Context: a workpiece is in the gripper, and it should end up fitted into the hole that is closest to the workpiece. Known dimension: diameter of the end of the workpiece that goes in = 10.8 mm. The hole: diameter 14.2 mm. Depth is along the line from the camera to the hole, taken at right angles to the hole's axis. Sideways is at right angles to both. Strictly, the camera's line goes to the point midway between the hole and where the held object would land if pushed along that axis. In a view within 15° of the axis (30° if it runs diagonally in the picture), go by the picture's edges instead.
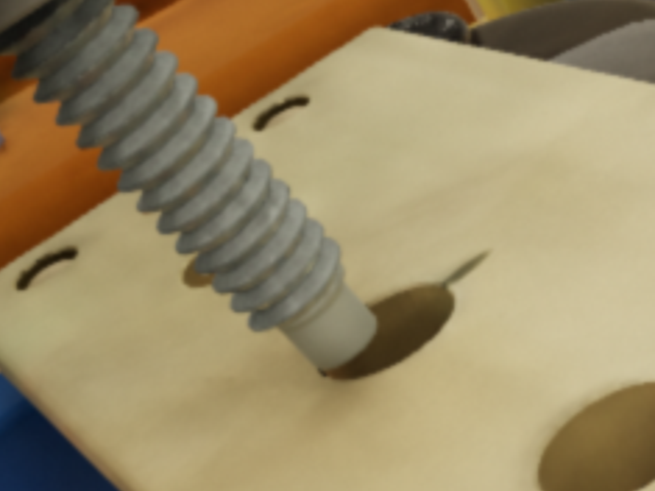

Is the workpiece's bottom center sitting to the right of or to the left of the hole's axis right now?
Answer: left

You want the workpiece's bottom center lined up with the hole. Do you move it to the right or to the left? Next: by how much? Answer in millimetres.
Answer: 3.9 mm right

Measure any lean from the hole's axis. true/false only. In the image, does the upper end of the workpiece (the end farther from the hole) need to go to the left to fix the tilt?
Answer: false

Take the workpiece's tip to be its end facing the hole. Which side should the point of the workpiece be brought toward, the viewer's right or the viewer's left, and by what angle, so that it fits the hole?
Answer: The viewer's left, 6.9°

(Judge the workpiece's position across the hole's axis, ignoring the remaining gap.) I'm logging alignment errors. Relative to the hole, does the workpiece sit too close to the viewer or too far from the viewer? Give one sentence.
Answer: It sits too close to the viewer.

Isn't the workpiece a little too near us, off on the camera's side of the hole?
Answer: Yes

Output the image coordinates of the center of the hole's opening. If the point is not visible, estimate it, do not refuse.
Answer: (386, 329)

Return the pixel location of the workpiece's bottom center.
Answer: (347, 345)

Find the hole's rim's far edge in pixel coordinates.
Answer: (368, 304)

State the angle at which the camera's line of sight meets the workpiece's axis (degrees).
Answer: 65.9

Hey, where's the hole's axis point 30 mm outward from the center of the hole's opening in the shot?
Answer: (212, 67)

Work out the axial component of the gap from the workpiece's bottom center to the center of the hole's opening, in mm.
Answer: 2.0

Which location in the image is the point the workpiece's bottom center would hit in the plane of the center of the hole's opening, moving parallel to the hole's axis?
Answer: (358, 360)

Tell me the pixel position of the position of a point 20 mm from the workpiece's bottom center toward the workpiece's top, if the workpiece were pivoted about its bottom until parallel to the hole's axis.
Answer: (229, 173)

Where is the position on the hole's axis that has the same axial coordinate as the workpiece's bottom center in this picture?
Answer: (376, 313)

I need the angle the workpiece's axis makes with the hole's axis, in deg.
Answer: 6.9
